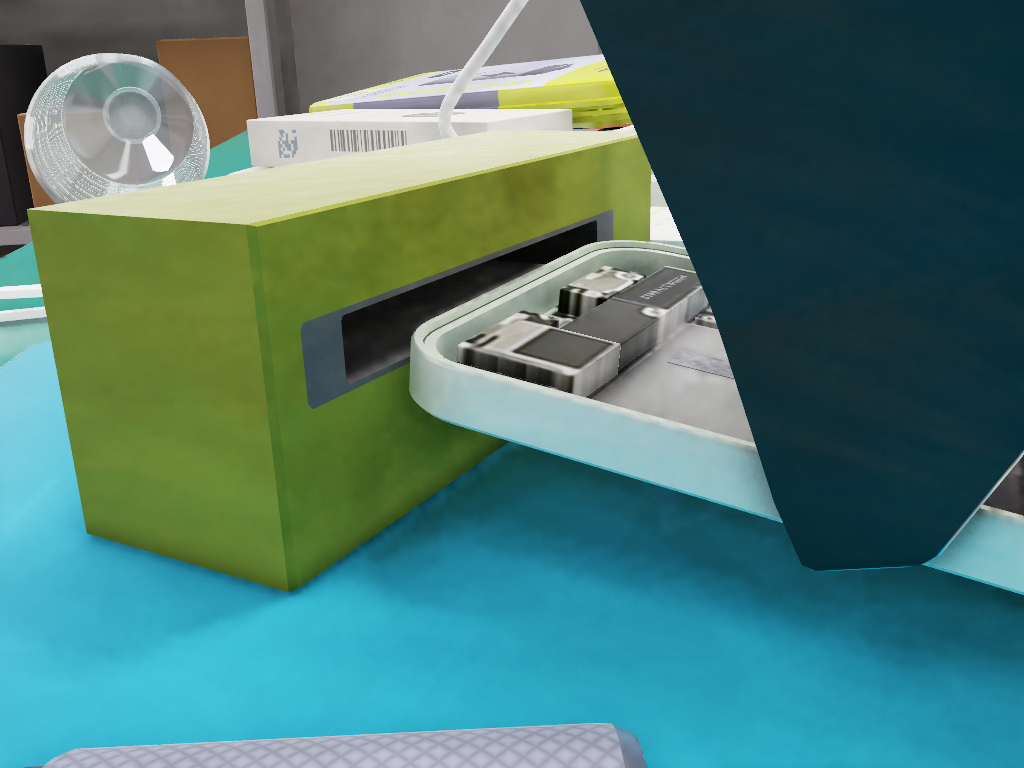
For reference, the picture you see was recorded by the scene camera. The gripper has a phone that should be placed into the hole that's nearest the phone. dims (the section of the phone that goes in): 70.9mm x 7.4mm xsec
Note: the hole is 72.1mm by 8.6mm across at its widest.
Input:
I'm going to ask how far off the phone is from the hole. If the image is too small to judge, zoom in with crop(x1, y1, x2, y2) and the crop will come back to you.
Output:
crop(240, 110, 790, 660)
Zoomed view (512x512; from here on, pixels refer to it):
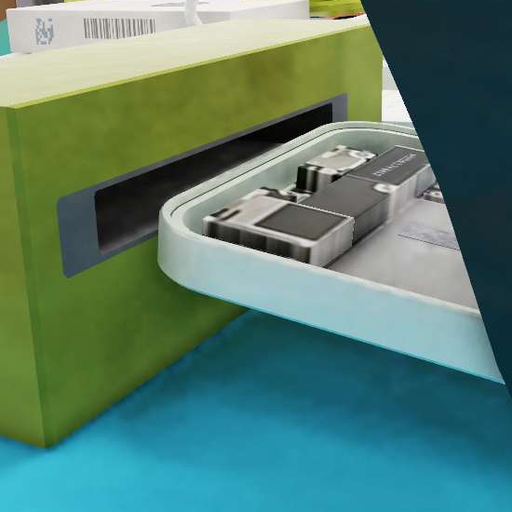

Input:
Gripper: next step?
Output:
Tilt the phone's rear end 7° toward the top of the picture and 3° nearer to the camera, pivoting on its leading end. Move the phone 1.8 mm toward the top of the picture and 1.5 mm nearer to the camera. Then guide it straight in.

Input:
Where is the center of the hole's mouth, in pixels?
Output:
[238, 164]

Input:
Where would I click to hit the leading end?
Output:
[253, 177]

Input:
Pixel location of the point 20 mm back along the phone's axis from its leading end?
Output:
[370, 205]

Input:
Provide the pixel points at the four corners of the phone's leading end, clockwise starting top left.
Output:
[150, 204], [331, 120], [327, 158], [149, 256]

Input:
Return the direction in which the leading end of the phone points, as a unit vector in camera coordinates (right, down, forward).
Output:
[-0.88, -0.24, 0.42]

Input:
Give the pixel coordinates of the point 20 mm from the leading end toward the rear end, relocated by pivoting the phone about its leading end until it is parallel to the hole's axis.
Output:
[370, 189]

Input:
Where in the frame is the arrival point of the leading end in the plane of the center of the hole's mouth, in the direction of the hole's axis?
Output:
[241, 176]

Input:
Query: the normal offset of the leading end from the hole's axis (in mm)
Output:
2.4
